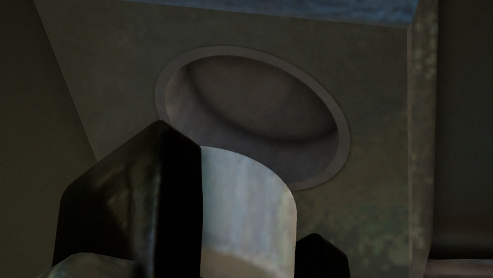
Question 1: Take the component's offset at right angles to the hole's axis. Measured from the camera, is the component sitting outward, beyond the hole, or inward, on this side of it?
Inward
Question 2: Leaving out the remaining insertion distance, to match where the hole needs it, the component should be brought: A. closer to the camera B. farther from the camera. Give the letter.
B
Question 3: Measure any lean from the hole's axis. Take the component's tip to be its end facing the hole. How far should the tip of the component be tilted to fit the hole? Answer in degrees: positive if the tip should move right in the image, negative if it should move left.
+14°
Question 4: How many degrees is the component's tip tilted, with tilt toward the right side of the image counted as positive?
-14°
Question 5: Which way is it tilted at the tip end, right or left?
left
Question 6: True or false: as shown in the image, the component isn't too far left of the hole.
False
